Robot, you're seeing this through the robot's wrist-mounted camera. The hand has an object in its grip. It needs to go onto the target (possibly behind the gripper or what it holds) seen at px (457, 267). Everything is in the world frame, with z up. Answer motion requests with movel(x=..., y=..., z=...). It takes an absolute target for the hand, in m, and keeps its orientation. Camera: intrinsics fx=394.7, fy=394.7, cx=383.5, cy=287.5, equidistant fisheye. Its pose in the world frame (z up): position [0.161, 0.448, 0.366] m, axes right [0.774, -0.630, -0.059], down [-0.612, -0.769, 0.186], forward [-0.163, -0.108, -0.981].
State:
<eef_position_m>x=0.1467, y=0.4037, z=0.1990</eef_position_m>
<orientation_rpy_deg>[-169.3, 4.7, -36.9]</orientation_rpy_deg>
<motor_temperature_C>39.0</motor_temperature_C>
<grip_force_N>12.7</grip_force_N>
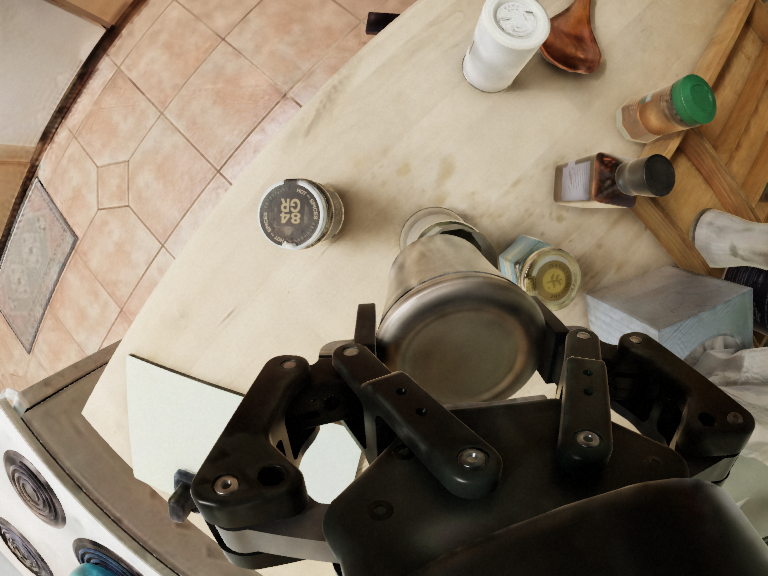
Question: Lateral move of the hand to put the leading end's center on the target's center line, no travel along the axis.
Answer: movel(x=0.1581, y=0.4005, z=0.1990)

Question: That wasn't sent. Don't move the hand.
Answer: movel(x=0.1467, y=0.4037, z=0.1990)
